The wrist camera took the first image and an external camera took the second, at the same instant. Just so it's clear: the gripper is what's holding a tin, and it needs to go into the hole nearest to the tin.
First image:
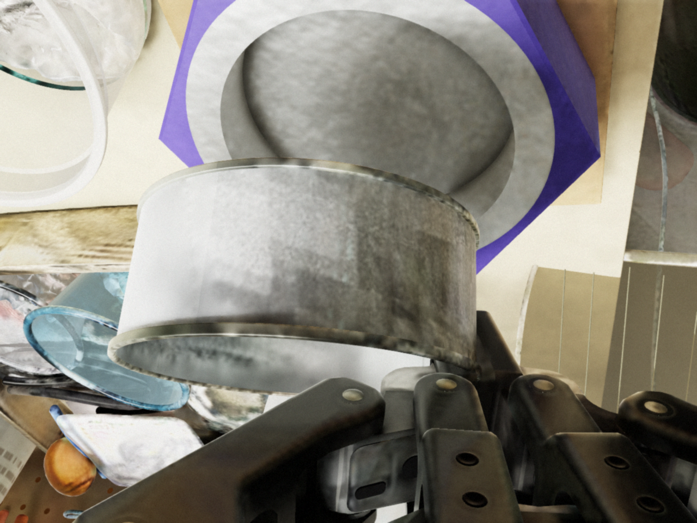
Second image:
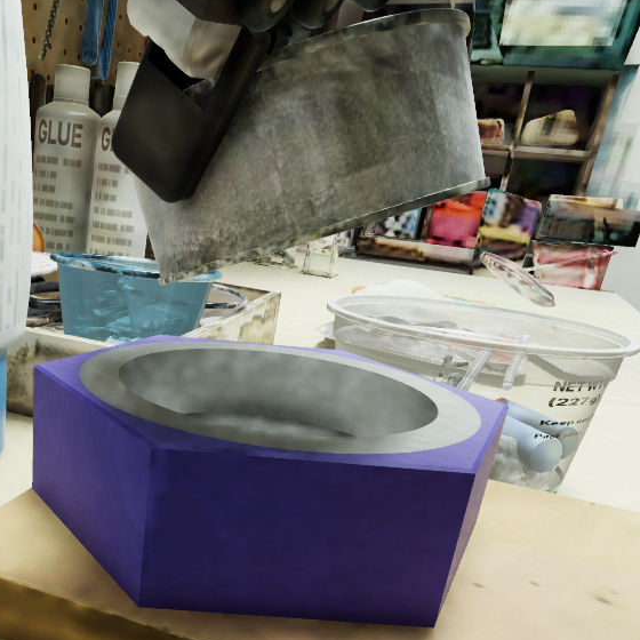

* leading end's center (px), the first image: (310, 234)
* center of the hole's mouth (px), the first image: (362, 148)
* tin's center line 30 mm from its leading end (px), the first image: (300, 351)
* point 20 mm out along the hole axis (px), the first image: (349, 195)
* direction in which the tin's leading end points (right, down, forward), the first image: [0.06, -0.94, 0.32]
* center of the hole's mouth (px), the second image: (275, 384)
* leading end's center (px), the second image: (315, 239)
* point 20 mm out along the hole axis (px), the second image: (286, 310)
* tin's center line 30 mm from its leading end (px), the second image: (288, 116)
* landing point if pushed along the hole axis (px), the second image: (292, 382)
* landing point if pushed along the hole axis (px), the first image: (340, 139)

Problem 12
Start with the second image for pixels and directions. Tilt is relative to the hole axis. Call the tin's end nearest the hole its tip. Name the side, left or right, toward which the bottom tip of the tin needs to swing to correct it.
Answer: left

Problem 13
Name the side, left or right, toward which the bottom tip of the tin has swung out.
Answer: right

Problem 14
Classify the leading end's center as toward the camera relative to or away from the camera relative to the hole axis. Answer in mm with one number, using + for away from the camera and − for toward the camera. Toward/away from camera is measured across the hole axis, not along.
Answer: +5.0

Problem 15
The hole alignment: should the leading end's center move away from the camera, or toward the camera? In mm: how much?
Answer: toward, 5.0 mm

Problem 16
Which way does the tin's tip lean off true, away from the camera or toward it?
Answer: Toward

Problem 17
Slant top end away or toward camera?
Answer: toward
